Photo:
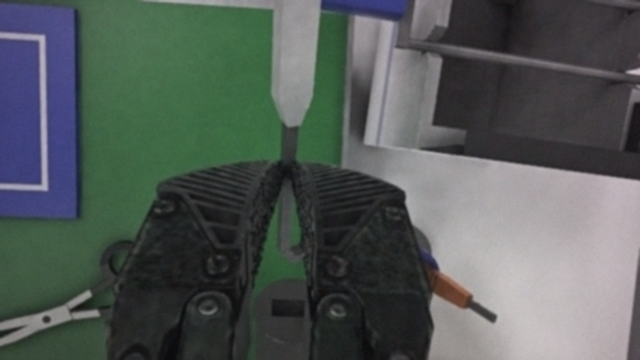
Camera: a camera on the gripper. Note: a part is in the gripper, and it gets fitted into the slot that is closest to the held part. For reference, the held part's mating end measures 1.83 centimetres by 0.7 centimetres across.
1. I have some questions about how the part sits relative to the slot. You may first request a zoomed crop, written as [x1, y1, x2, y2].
[130, 70, 420, 360]
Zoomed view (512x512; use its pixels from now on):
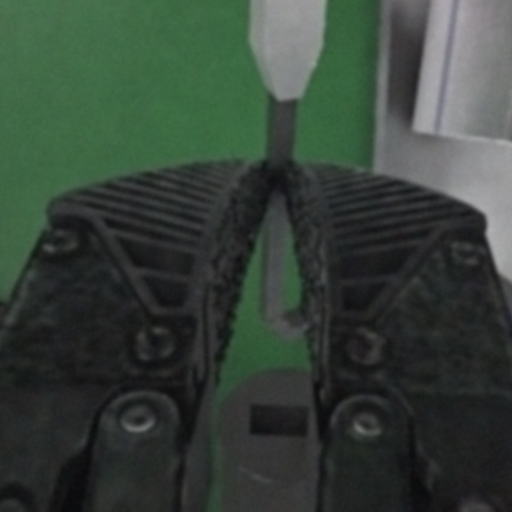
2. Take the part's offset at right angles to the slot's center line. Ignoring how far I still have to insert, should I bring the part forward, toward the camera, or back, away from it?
I should bring it forward.
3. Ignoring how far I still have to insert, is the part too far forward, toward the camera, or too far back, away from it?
It's too far back.
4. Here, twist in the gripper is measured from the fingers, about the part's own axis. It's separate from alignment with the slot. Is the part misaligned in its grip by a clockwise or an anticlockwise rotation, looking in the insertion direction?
Anticlockwise
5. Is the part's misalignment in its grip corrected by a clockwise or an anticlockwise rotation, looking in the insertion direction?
Clockwise
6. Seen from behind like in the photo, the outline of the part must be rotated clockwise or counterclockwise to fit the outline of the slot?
clockwise
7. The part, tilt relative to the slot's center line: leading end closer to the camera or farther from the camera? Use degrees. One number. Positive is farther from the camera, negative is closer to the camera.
0
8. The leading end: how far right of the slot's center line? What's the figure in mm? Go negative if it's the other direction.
-0.3
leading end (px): (294, 329)
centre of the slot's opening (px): (287, 420)
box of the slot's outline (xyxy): [247, 403, 326, 437]
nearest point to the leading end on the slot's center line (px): (295, 339)
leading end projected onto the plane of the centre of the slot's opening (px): (287, 409)
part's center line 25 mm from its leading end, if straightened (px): (301, 254)
